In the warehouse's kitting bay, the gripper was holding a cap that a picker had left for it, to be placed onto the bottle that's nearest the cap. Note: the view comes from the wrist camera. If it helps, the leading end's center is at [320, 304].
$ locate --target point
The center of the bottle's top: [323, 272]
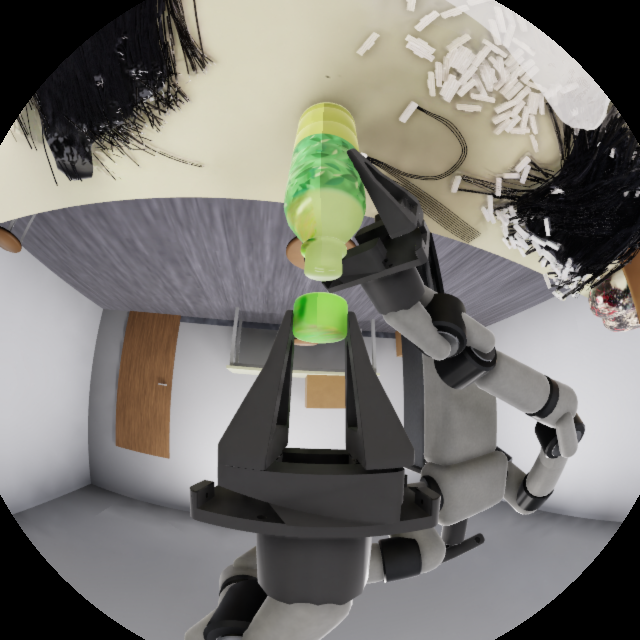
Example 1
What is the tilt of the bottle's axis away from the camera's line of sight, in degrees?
61
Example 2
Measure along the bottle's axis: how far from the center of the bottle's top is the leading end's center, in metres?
0.0253 m
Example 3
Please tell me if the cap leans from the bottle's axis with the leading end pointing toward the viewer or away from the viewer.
Away
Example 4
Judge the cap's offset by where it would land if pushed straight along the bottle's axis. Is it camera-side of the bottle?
Yes.
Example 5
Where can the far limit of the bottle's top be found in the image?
[322, 281]
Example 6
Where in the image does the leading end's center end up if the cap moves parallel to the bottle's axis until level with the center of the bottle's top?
[321, 265]
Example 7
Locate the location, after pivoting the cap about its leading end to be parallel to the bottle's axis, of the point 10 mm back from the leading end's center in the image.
[320, 321]
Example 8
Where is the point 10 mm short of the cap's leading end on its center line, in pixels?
[320, 320]
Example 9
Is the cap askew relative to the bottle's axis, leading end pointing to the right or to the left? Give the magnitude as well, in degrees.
1 degree right
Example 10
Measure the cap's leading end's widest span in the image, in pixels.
53
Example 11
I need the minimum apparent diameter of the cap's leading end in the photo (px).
23
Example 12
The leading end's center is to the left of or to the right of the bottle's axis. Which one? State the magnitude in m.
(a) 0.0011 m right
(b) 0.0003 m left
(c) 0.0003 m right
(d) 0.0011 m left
d
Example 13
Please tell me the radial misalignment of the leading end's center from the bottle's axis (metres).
0.0095
